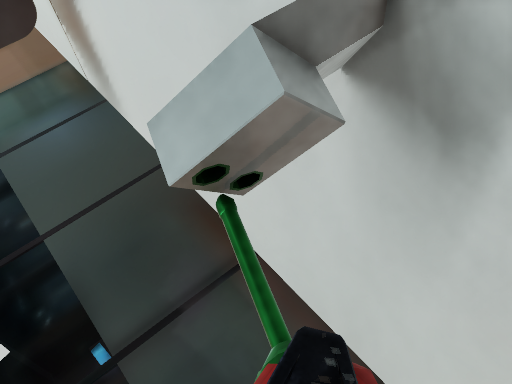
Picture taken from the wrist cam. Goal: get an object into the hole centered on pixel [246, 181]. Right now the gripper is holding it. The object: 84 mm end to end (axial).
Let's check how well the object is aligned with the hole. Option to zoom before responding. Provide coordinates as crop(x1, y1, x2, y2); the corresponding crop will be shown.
crop(140, 130, 310, 300)
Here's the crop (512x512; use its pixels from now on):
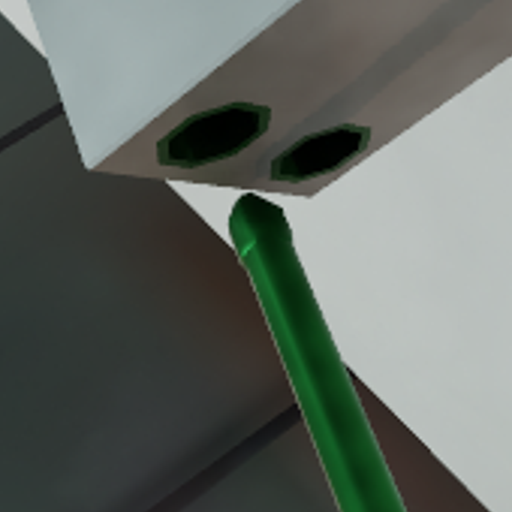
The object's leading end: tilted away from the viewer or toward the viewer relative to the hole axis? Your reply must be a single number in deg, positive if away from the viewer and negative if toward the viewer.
+22
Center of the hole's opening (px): (320, 154)
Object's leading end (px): (246, 200)
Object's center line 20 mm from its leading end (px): (301, 335)
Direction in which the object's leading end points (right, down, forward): [-0.32, -0.66, 0.68]
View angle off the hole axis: 68 deg
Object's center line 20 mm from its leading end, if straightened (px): (313, 366)
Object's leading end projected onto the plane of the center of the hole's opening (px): (240, 185)
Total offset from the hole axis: 9.4 mm
